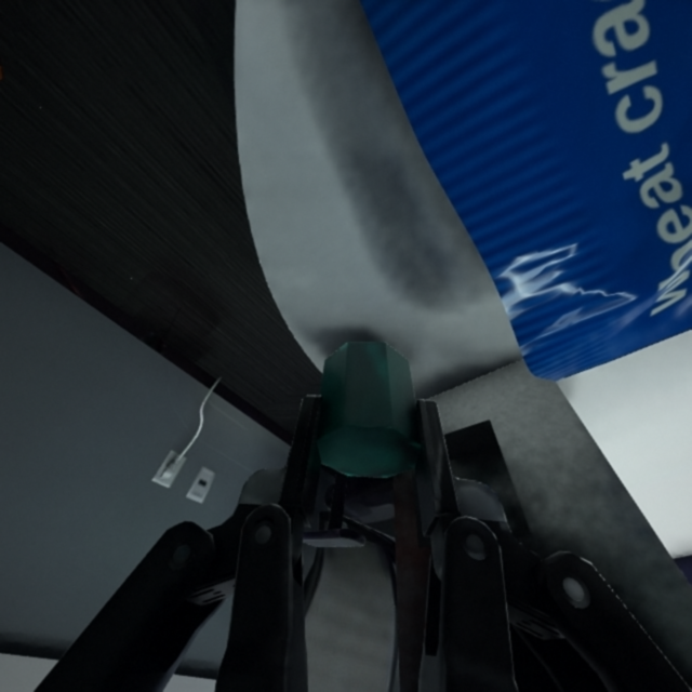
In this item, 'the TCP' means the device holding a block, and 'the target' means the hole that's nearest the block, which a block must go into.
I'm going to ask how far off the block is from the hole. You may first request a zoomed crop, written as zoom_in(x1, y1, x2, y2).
zoom_in(260, 290, 610, 640)
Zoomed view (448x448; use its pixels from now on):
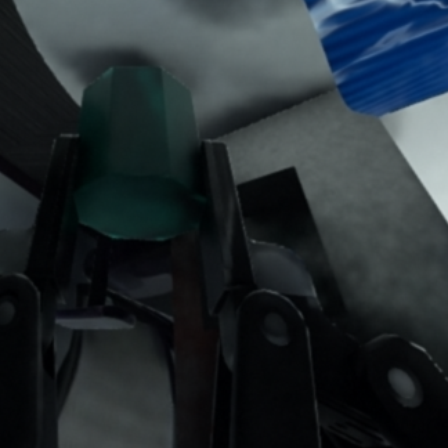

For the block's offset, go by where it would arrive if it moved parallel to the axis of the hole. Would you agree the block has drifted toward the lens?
No

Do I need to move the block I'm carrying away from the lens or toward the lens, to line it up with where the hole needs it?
I need to move it toward the lens.

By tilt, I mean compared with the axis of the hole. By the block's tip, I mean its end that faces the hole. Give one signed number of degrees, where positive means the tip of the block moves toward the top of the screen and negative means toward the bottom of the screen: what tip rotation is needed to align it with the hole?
-8

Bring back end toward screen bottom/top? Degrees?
Toward screen top, 8°
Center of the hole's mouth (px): (251, 243)
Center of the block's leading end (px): (175, 174)
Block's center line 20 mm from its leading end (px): (133, 150)
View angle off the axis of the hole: 33°
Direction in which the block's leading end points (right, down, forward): [0.74, 0.52, 0.43]
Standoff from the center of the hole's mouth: 24 mm
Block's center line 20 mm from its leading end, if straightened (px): (138, 143)
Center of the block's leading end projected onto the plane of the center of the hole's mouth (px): (213, 207)
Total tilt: 8°
